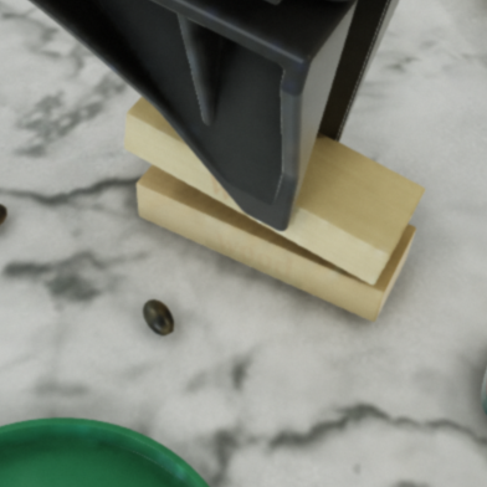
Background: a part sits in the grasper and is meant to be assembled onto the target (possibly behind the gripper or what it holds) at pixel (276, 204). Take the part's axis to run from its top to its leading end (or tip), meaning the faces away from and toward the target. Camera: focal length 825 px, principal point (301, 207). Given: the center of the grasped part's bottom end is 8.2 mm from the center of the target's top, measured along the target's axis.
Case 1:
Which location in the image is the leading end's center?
(268, 184)

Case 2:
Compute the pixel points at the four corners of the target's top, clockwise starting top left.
(181, 126), (418, 226), (384, 294), (133, 183)

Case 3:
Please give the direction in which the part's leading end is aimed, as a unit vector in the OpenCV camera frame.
[-0.21, 0.56, 0.80]

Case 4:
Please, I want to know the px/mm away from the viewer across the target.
2.8

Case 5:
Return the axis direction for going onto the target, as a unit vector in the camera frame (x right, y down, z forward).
[-0.10, 0.64, 0.76]

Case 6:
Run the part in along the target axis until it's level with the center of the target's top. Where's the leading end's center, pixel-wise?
(266, 204)

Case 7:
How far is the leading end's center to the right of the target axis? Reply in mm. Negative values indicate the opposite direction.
-3

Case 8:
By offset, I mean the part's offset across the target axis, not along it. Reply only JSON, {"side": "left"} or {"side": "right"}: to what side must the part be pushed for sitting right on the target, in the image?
{"side": "right"}

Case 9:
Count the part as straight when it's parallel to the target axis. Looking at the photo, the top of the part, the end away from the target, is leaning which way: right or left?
right

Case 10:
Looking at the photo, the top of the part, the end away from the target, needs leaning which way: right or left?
left

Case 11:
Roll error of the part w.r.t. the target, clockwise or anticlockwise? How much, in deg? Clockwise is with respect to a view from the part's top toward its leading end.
0.4 degrees clockwise

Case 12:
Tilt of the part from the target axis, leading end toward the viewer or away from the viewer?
away

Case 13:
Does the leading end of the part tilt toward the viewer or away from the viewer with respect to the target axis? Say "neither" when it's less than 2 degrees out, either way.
away

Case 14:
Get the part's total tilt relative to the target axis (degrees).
8.2
